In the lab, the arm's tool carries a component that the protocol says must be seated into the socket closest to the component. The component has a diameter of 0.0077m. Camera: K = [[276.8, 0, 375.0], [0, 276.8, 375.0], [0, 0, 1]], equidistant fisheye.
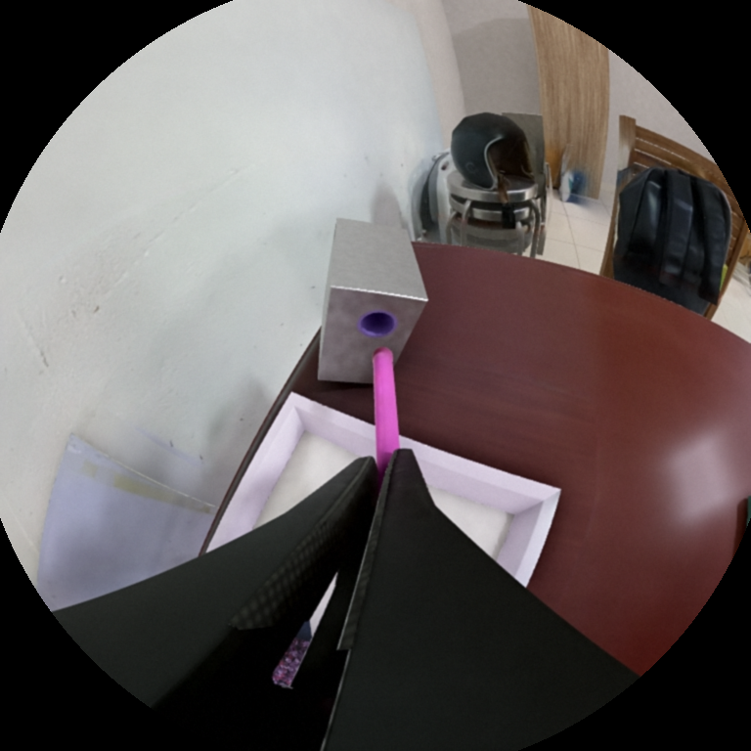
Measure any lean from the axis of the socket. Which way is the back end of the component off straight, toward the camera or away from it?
Toward the camera, by 8°.
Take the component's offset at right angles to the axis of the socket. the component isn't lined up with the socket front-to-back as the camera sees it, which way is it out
back, away from the camera
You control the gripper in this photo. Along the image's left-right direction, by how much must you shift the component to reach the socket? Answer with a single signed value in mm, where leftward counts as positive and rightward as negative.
+0.8 mm
